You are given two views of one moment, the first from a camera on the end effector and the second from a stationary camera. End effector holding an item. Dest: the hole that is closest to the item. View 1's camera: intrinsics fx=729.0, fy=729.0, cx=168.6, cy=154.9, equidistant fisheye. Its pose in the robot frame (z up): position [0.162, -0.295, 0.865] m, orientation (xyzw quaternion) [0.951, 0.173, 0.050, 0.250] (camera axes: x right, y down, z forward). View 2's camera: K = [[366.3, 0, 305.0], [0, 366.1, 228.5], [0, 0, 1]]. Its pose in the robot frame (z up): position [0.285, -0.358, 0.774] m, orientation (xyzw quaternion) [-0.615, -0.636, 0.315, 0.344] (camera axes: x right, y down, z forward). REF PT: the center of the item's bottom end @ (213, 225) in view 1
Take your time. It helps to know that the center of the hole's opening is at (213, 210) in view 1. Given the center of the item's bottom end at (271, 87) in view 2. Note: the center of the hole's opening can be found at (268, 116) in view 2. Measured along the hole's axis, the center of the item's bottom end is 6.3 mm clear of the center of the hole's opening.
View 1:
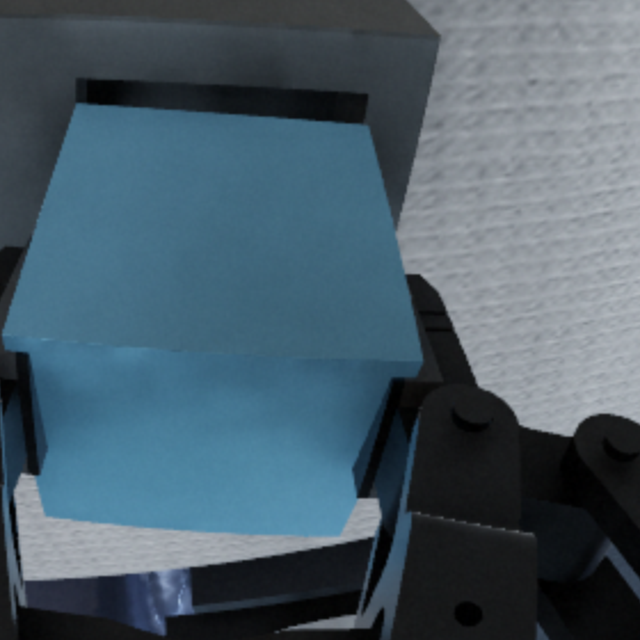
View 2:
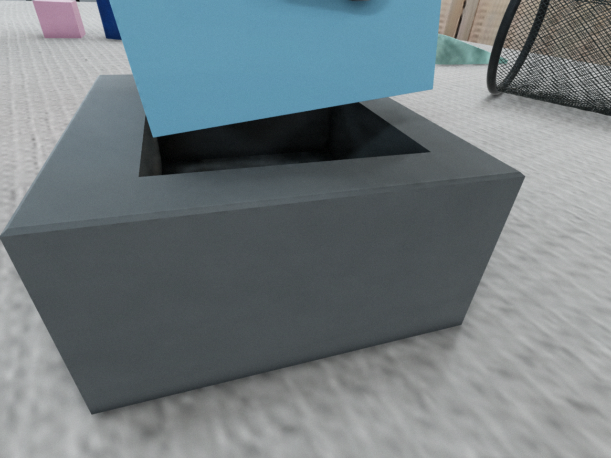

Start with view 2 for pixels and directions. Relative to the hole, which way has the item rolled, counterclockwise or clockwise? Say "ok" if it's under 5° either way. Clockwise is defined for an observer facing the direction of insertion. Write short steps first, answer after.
Across its leading end, its midline runs from (155, 105) to (372, 71)
Matched to the hole, that would run from (155, 104) to (372, 72)
So it's rolled about 1° counterclockwise
So: ok
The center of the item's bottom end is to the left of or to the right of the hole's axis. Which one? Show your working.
Leading end at (271, 87), hole at (268, 116)
Gap along the axis ≈ 6.3 mm
Pushed straight in, it lands at (271, 115)
Its miss has a component of 2.7 px right
Scale that way ≈ 4.28 px/mm
Offset = 2.7 / 4.28 = 0.6 mm
So: right
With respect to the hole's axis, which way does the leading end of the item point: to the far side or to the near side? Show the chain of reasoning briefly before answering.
If it were straight, the item would be seen about 77° from end-on
It's seen about 80° from end-on
Its back end leans 80 - 77 = 3° to the far side, so its leading end points to the near side
So: near side
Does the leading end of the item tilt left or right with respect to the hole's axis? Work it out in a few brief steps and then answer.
Leading end at (271, 87)
10 mm back along its center line: (264, 37)
If it were straight, that would be at (271, 37)
The difference has a component of 6.3 px left
At about 4.77 px/mm, that's 6.3 / 4.77 = 1.3 mm
Its back end leans asin(1.3 / 10) = 7° that way, so its leading end points right
So: right
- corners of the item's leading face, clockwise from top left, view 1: (75, 103), (368, 123), (321, 320), (88, 304)
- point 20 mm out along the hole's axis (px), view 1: (220, 274)
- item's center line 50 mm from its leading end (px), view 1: (200, 458)
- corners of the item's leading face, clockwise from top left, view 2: (157, 86), (333, 61), (434, 89), (152, 138)
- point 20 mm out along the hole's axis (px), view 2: (267, 17)
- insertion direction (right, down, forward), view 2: [-0.05, 0.82, 0.56]
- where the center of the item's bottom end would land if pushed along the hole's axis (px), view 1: (211, 207)
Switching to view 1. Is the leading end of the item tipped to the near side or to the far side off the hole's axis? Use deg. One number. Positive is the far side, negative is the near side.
-6
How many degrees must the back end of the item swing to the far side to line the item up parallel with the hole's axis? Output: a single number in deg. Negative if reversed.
-6
